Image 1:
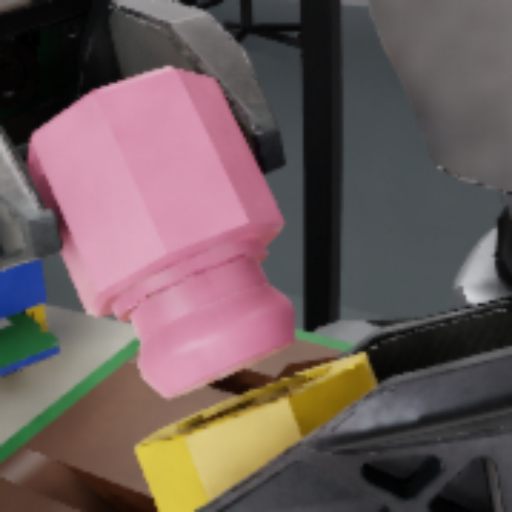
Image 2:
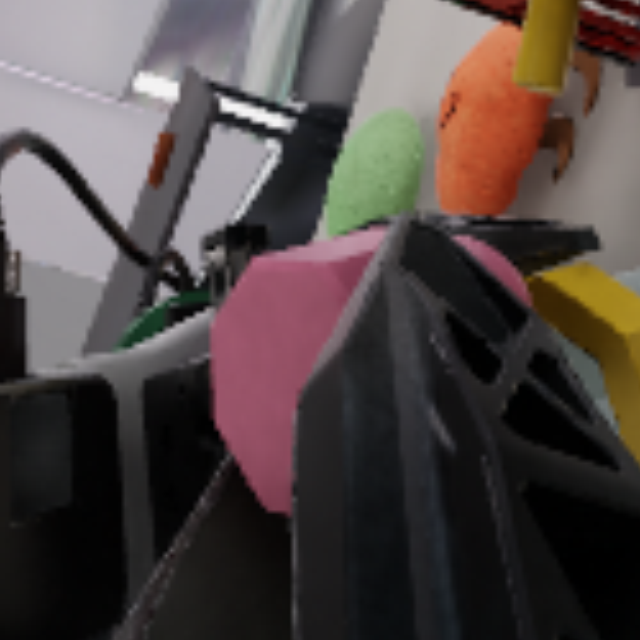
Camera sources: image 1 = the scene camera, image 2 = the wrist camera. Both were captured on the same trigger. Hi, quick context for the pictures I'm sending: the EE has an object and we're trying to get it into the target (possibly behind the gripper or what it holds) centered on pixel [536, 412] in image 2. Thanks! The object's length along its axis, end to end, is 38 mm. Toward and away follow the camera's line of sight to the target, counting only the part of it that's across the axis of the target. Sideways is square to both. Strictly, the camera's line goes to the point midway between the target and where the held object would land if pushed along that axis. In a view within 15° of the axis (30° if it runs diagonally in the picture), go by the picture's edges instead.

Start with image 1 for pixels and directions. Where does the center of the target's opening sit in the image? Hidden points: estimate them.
(252, 398)
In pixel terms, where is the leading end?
(230, 371)
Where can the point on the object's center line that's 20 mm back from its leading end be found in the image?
(169, 234)
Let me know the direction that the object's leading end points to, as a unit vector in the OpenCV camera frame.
[0.39, 0.91, -0.12]
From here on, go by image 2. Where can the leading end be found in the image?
(476, 310)
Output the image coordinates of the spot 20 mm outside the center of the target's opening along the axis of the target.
(448, 453)
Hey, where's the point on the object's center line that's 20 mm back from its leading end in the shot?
(391, 346)
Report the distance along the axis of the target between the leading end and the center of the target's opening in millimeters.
5.5 mm
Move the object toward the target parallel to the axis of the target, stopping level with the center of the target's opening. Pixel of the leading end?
(498, 303)
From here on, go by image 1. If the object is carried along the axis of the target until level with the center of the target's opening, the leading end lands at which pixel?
(245, 410)
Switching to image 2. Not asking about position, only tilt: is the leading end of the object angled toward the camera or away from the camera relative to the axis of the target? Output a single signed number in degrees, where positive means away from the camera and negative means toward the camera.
3
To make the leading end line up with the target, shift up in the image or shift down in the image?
Down
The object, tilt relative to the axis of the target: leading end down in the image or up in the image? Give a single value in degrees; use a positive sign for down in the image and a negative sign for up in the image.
-4
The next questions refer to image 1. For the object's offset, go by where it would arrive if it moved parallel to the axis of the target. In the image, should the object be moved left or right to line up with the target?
Right
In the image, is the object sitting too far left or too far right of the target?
Left
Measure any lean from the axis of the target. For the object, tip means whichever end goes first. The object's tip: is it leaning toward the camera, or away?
toward
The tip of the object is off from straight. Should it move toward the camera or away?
away
